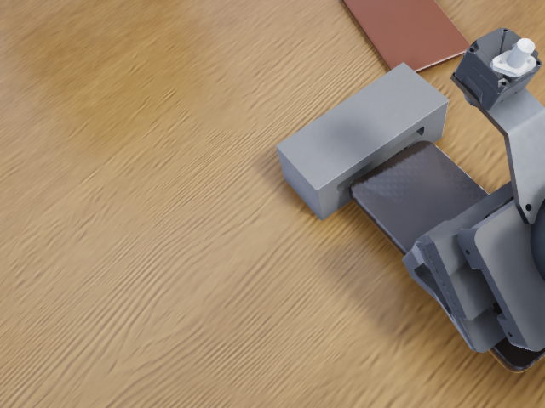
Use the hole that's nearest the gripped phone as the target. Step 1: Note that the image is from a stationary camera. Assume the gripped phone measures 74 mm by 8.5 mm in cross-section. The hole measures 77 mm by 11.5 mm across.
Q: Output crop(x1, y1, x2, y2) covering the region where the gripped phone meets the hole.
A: crop(290, 100, 450, 260)
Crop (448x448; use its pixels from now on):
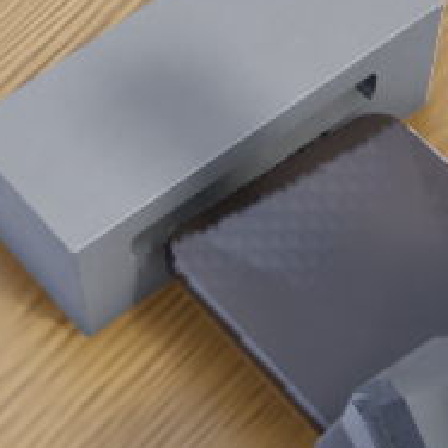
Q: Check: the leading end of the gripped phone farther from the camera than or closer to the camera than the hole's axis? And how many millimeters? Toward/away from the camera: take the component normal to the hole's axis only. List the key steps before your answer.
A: Leading end at (267, 176), hole at (255, 166)
Gap along the axis ≈ 1.8 mm
Pushed straight in, it lands at (262, 171)
Its miss has a component of 8.8 px farther from the camera
Scale that way ≈ 1.69 px/mm
Offset = 8.8 / 1.69 = 5.2 mm
Answer: 5.2 mm farther
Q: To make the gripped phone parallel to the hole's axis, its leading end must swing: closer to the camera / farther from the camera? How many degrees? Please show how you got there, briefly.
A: If it were straight, the gripped phone would be seen about 66° from end-on
It's seen about 66° from end-on
Its back end leans 66 - 66 = 0°
Answer: 0°
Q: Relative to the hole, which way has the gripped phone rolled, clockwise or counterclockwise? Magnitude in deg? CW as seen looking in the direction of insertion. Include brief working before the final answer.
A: Across its leading end, its midline runs from (161, 239) to (367, 115)
Matched to the hole, that would run from (161, 247) to (369, 107)
So it's rolled about 6° clockwise
Answer: 6° clockwise
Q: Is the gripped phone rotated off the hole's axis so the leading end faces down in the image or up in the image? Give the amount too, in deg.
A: 1° up
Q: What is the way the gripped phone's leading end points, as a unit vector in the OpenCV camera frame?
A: [-0.55, -0.69, 0.47]
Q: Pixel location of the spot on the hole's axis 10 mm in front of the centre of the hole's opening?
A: (282, 192)
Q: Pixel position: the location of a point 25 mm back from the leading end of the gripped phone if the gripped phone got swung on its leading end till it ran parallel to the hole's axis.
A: (334, 242)
